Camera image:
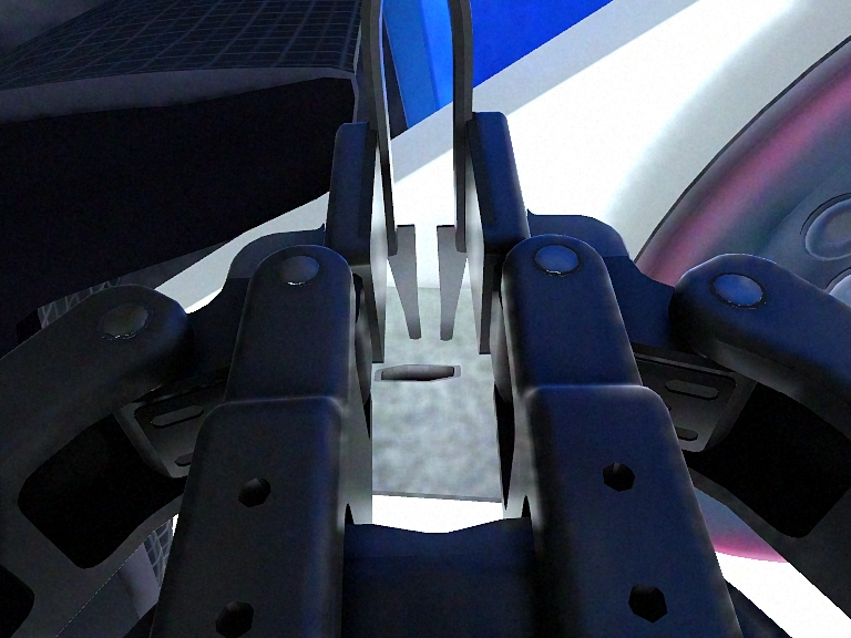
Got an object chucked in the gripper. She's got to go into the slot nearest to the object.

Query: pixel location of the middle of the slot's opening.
(417, 373)
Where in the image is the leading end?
(431, 339)
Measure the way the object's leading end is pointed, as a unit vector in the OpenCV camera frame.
[0.04, 0.78, 0.62]
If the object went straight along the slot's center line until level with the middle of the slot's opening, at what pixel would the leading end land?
(432, 384)
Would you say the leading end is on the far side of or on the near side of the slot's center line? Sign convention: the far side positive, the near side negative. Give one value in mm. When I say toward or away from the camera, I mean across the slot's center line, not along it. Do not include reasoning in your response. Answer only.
-3.9
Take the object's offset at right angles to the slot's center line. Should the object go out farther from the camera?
Yes
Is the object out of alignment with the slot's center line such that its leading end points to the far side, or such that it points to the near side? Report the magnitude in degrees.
1° to the near side
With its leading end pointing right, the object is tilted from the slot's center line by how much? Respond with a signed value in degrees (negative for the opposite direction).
0
